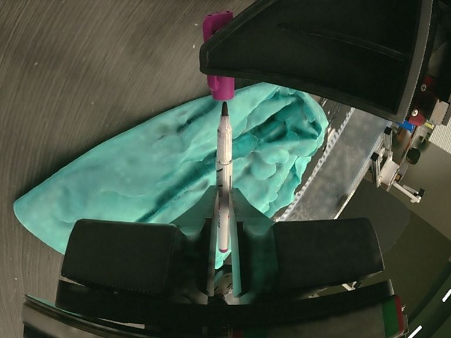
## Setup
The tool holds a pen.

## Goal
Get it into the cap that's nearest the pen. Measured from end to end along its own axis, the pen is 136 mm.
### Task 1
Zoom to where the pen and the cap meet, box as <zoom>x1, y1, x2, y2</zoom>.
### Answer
<zoom>180, 60, 280, 160</zoom>
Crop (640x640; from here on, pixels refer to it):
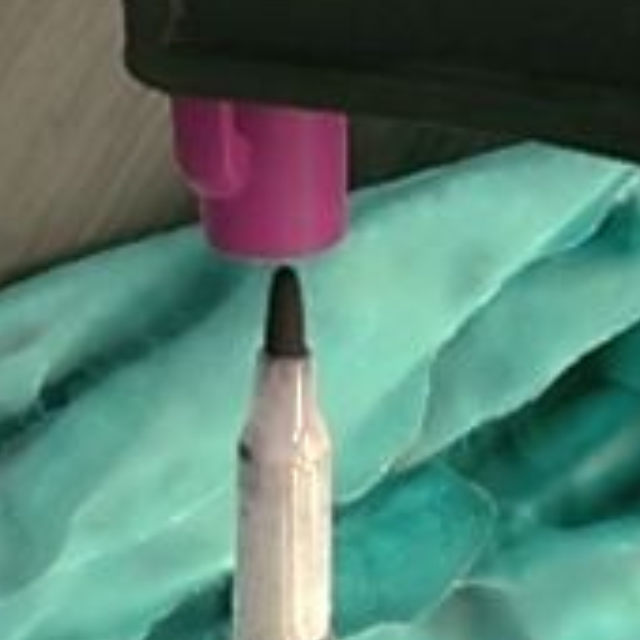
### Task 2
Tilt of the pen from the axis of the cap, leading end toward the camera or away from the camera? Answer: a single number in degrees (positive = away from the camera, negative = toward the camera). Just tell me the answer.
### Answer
0
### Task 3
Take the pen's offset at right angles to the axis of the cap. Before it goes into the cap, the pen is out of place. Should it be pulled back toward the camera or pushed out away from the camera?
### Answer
Pulled back
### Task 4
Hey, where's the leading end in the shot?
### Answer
x=285, y=265
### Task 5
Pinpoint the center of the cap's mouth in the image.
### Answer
x=275, y=236
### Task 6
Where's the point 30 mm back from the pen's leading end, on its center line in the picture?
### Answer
x=282, y=581
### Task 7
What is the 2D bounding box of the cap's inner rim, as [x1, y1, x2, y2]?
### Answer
[215, 218, 335, 257]
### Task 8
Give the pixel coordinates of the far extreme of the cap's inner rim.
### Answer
x=274, y=218
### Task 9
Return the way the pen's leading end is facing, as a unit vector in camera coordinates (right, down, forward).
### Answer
[0.01, -0.79, -0.62]
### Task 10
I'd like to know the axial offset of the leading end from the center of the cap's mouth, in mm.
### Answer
3.5 mm
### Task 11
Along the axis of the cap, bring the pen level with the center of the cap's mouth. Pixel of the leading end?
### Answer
x=283, y=224
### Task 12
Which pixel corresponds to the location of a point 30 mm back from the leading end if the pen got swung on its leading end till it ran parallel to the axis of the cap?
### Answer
x=300, y=579
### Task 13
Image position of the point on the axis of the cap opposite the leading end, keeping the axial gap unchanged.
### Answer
x=277, y=278
